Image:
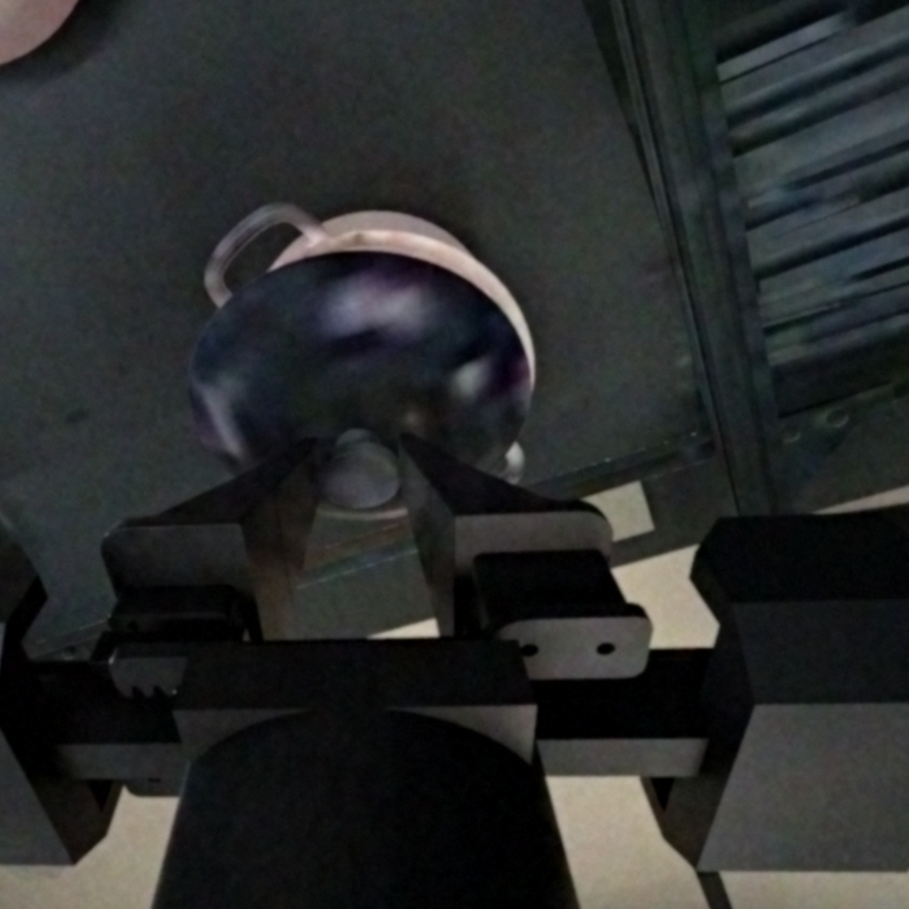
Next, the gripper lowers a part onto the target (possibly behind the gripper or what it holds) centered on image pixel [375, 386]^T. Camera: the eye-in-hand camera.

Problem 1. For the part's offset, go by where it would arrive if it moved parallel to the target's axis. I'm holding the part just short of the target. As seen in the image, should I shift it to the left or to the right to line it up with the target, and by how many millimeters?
To the right, 5.8 mm
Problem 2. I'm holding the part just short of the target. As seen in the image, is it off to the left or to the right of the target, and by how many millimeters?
To the left, 5.8 mm
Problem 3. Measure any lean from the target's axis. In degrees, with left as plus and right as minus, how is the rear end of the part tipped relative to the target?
-2°
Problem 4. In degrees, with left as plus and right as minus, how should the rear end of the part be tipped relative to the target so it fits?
+2°
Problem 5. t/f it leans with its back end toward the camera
false
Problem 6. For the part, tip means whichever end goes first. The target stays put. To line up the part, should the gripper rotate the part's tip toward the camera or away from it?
Rotate the tip 10° away from the camera.
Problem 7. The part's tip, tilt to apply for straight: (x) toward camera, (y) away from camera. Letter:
y
